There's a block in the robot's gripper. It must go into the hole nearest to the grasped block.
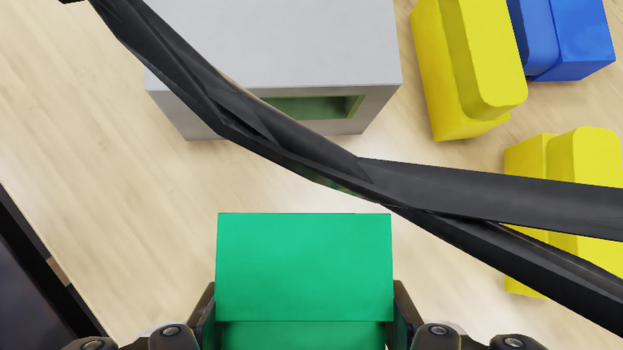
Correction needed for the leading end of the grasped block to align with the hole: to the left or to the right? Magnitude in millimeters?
left, 2.9 mm

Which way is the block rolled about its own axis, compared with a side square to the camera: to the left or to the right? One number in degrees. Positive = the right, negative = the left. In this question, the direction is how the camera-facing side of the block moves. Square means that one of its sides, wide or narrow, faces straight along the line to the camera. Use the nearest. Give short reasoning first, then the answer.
Across its leading end, its midline runs from (226, 215) to (382, 215)
Square to the camera, that would run from (226, 215) to (382, 215)
So it's rolled about 0°
So: 0

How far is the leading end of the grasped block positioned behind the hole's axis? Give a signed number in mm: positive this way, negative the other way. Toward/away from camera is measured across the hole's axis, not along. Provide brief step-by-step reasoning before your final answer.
Leading end at (304, 215), hole at (291, 109)
Gap along the axis ≈ 57.3 mm
Pushed straight in, it lands at (295, 82)
Its miss has a component of 26.7 px toward the viewer
Scale that way ≈ 0.82 px/mm
Offset = 26.7 / 0.82 = 32.6 mm
So: -32.6

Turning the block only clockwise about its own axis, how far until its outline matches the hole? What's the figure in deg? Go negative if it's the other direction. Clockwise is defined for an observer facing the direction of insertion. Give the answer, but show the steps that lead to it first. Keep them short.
Across its leading end, its midline runs from (226, 215) to (382, 215)
Matched to the hole, that would run from (224, 214) to (381, 216)
So it's rolled about 5° anticlockwise
So: 5

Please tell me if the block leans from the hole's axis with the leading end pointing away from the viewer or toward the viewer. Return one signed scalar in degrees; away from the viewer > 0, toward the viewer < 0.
-1

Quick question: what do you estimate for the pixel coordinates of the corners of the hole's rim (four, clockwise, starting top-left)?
(224, 99), (359, 95), (346, 118), (231, 121)

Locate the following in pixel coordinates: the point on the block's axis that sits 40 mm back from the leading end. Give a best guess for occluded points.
(304, 319)

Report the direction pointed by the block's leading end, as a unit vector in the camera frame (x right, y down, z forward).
[0.00, -0.99, 0.17]

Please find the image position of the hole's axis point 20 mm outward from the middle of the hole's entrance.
(293, 147)
